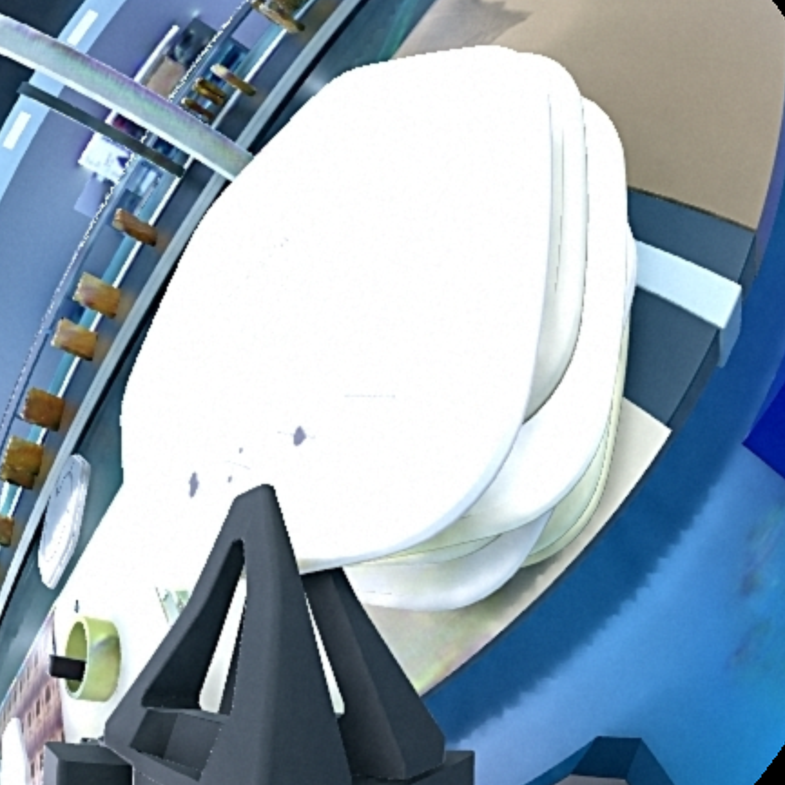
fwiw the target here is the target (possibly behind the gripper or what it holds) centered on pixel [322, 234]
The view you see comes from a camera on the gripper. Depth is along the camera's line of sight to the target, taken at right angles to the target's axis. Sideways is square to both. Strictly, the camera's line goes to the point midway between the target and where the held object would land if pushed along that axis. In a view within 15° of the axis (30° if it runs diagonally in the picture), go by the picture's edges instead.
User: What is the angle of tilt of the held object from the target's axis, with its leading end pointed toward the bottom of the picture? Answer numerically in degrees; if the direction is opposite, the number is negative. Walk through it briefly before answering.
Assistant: Leading end at [271, 280]
10 mm back along its center line: [252, 269]
If it were straight, that would be at [252, 269]
The difference has a component of 0.1 px toward the top of the picture
At about 2.39 px/mm, that's 0.1 / 2.39 = 0.0 mm
Its tail end leans asin(0.0 / 10) = 0° that way
Final answer: 0
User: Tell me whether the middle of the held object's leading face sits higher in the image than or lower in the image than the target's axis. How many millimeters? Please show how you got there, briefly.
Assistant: Leading end at [271, 280], target at [322, 234]
Gap along the axis ≈ 15.8 mm
Pushed straight on, it lands at [298, 298]
Its miss has a component of 66.0 px toward the bottom of the picture
Scale that way ≈ 2.18 px/mm
Offset = 66.0 / 2.18 = 30.3 mm
Final answer: lower, 30.3 mm
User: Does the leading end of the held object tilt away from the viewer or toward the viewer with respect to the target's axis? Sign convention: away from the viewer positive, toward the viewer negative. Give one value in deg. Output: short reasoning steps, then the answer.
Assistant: If it were straight, the held object would be seen about 65° from end-on
It's seen about 66° from end-on
Its tail end leans 66 - 65 = 1° away from the viewer, so its leading end points toward the viewer
Final answer: -1
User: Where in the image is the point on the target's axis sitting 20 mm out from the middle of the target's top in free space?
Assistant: [290, 210]
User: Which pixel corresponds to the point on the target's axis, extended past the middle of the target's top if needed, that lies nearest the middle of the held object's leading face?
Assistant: [297, 215]
